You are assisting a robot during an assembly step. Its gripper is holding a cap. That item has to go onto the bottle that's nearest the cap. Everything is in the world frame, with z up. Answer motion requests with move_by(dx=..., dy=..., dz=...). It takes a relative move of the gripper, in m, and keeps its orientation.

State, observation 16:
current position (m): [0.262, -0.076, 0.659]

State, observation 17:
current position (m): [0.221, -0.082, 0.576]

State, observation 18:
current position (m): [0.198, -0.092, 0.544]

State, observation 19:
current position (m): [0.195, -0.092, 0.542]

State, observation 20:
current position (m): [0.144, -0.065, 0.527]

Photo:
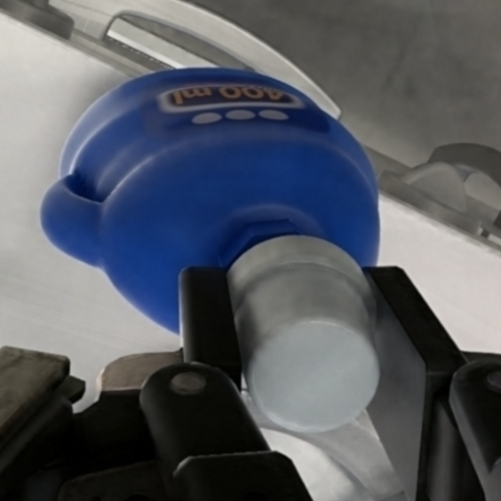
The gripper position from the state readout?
[0.144, -0.065, 0.527]
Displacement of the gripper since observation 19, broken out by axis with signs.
[-0.051, 0.027, -0.015]
